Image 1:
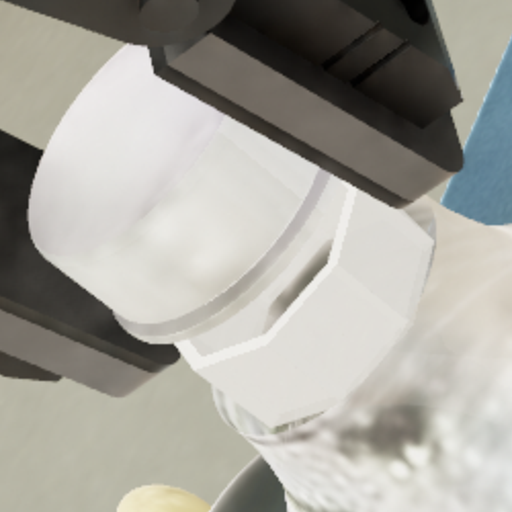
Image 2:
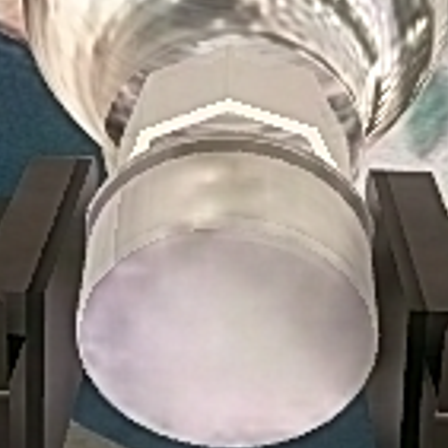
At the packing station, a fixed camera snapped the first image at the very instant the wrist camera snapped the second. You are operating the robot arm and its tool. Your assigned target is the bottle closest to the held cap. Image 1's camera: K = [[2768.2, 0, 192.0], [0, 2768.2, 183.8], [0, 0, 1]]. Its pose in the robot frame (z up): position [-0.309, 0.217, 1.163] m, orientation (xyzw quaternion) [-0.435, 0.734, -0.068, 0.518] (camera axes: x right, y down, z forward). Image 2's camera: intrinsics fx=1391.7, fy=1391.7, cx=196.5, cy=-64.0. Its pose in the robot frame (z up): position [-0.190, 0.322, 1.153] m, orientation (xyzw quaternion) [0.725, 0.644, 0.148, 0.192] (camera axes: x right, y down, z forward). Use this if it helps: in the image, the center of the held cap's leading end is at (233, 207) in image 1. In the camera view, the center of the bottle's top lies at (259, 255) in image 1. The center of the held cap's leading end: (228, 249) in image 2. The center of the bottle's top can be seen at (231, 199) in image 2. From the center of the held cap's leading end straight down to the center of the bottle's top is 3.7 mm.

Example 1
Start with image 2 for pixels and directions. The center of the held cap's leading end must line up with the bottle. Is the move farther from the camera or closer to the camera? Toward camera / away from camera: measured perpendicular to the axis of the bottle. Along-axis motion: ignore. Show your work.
Image 2: leading end at (228, 249), bottle at (231, 199)
Image 1: leading end at (233, 207), bottle at (259, 255)
Let g be the gap along the axis, d the offset away from image 2's camera, and s the offset to the right in image 2
s ≈ -0.2 mm
In image 2 it looks 5.3 mm out along the axis: 0.62 g + 0.78 d = 5.3
In image 1 it looks 4.8 mm out along the axis: 0.87 g + 0.42 d + 0.25 s = 4.8
Solving: g = 3.7 mm, d = 3.8 mm
Final answer: closer
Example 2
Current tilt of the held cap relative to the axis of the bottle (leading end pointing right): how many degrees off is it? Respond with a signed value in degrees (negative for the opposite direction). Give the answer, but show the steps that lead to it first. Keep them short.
Leading end at (228, 249)
10 mm back along its center line: (226, 316)
If it were straight, that would be at (227, 316)
The difference has a component of 1.1 px left
At about 9.97 px/mm, that's 1.1 / 9.97 = 0.1 mm
Its back end leans asin(0.1 / 10) = 1° that way, so its leading end points right
Final answer: +1
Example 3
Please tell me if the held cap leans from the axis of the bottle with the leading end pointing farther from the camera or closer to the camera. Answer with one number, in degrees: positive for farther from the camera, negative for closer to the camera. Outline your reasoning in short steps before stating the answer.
Leading end at (228, 249)
10 mm back along its center line: (226, 316)
If it were straight, that would be at (227, 316)
The difference has a component of 0.3 px farther from the camera
At about 7.53 px/mm, that's 0.3 / 7.53 = 0.0 mm
Its back end leans asin(0.0 / 10) = 0° that way
Final answer: 0
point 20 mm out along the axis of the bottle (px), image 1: (110, 139)
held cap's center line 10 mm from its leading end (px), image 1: (161, 149)
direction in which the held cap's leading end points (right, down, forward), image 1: [0.69, 0.56, 0.46]
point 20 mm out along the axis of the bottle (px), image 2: (229, 332)
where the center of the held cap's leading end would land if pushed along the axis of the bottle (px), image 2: (229, 226)
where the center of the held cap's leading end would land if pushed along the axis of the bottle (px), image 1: (260, 228)
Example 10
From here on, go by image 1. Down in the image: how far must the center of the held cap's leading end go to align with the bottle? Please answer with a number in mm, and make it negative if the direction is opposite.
+2.1
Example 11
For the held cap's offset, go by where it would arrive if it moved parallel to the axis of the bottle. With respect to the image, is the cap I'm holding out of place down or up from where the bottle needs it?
up
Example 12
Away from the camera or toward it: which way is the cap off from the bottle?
away
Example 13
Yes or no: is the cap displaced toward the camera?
No
